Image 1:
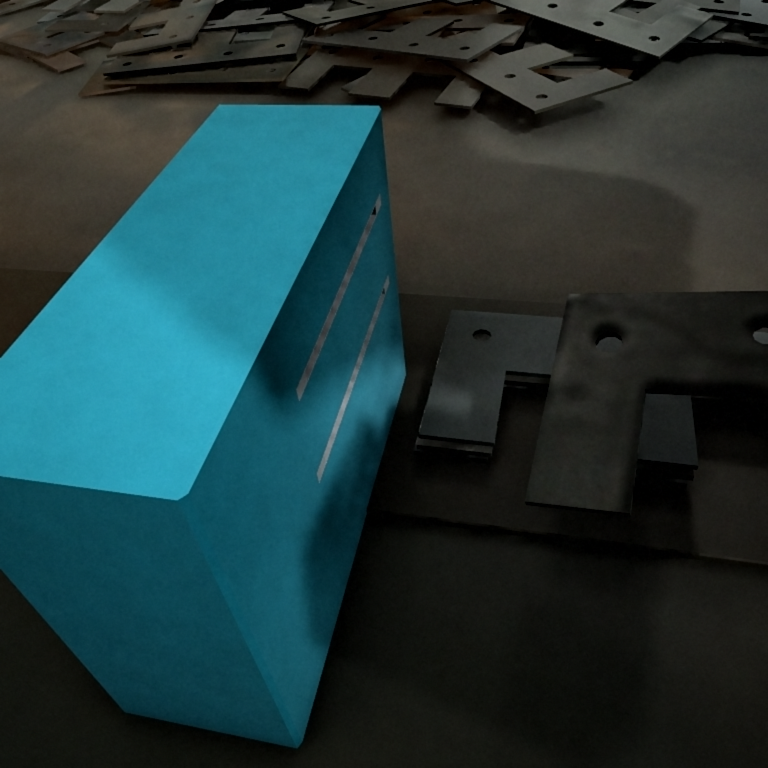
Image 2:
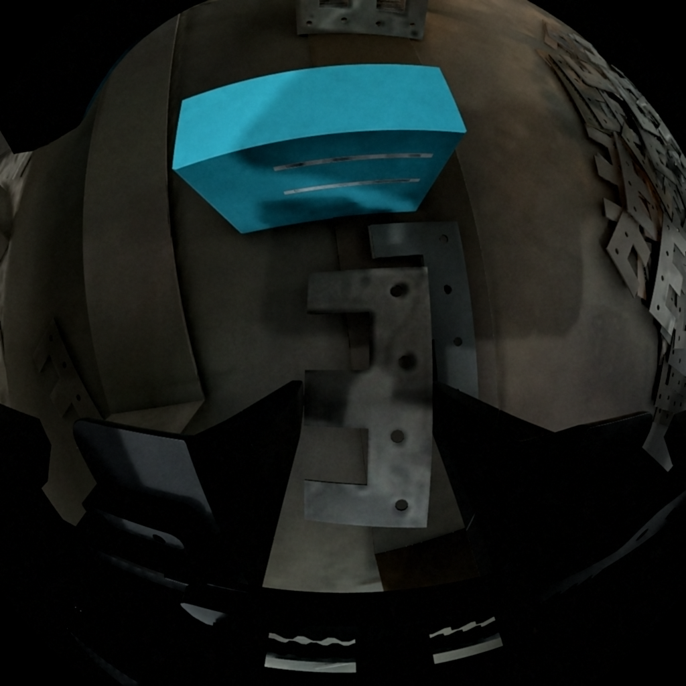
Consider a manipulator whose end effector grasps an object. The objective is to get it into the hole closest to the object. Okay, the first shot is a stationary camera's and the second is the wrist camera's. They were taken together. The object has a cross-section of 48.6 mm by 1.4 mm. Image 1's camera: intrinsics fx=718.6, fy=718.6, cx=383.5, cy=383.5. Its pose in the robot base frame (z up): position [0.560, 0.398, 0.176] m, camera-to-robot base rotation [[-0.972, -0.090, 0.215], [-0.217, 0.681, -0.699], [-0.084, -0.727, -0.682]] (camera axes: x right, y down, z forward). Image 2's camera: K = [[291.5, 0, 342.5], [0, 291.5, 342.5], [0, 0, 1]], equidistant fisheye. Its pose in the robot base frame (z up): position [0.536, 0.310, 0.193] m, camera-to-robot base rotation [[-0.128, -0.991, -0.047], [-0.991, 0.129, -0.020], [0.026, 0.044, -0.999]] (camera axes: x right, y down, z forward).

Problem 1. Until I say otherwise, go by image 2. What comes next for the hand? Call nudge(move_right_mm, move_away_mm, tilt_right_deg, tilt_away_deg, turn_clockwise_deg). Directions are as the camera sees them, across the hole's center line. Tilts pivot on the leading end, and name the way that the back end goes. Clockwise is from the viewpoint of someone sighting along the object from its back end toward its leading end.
nudge(-0.2, -3.1, 7, 13, 11)
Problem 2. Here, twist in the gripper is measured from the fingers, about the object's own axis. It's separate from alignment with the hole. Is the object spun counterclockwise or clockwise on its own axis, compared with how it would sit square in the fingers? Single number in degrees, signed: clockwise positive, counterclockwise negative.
-12
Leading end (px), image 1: (548, 390)
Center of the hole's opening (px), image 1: (358, 364)
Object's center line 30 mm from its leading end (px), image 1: (719, 398)
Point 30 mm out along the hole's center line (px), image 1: (508, 377)
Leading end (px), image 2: (366, 269)
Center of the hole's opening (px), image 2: (353, 183)
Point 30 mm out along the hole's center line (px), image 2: (363, 249)
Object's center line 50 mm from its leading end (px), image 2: (367, 396)
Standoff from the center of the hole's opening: 38 mm
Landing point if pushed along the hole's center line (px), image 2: (354, 186)
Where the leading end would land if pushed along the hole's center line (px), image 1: (360, 373)
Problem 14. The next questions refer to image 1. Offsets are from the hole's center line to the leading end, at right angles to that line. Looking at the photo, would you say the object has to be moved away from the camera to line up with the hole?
No
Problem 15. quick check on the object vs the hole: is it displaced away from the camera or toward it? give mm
away from the camera, 3 mm
